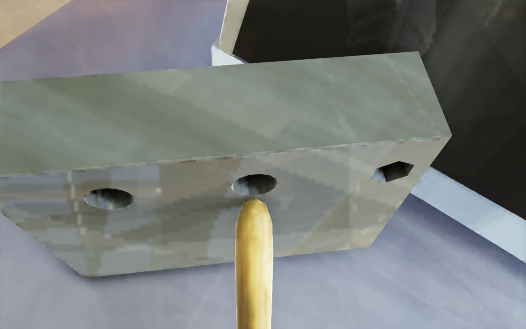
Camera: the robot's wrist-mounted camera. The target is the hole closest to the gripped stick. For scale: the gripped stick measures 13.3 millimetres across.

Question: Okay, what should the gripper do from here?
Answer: Tilt the gripped stick's back end 6° to the right, pivoting on its leading end. Shift the gripped stick 10.1 mm nearer to the camera. Then slide it straight in.

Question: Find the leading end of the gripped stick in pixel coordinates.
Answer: (254, 200)

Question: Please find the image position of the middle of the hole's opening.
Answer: (254, 185)

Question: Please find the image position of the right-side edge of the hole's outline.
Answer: (277, 182)

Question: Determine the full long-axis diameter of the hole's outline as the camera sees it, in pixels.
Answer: 47

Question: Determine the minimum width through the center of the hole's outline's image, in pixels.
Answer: 21

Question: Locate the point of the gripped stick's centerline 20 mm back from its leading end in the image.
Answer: (254, 252)

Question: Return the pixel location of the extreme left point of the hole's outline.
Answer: (231, 188)

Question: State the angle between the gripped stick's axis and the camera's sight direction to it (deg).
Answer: 65

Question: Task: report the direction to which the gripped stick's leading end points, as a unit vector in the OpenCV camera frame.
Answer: [-0.01, -0.86, 0.50]

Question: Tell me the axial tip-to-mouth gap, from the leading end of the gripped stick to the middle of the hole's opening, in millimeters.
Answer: 1.2

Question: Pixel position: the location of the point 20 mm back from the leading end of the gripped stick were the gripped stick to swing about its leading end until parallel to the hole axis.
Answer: (260, 252)

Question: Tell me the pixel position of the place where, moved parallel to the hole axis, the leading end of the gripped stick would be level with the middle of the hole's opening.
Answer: (253, 197)
